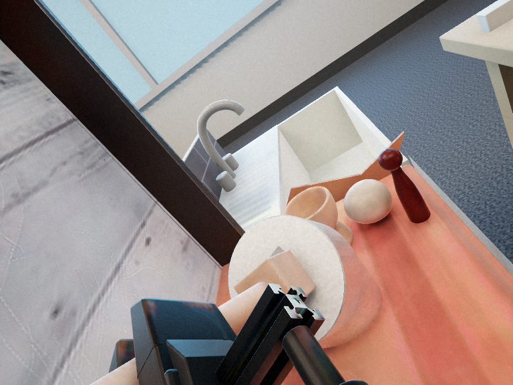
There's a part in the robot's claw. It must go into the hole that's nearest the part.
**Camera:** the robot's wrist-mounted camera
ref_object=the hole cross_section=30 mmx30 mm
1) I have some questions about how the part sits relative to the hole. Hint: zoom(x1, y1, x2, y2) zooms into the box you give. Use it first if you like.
zoom(200, 180, 400, 380)
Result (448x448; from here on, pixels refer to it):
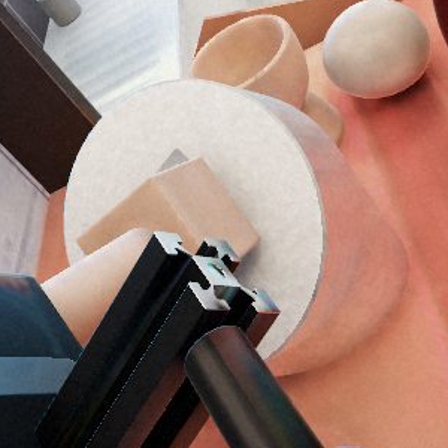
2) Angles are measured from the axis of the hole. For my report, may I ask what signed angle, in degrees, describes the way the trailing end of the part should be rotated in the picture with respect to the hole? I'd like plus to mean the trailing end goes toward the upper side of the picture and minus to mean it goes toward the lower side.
+10°
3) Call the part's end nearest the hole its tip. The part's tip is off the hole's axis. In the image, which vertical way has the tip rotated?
Up
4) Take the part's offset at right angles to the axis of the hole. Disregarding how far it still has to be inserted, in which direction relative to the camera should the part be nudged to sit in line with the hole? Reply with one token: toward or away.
away
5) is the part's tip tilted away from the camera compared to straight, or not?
yes
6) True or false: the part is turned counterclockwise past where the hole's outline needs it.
False
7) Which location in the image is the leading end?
[195, 223]
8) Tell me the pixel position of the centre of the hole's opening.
[180, 223]
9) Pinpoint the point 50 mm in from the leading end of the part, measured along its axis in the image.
[108, 280]
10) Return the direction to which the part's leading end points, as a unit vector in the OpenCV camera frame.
[0.44, 0.01, 0.90]
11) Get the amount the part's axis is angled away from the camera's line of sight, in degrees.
25°
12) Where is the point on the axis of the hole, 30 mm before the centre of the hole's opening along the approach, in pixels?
[123, 229]
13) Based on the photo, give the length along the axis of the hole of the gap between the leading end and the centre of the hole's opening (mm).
5.0 mm
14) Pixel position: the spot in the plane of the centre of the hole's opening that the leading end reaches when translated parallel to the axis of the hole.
[203, 222]
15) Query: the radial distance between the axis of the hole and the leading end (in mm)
7.2 mm
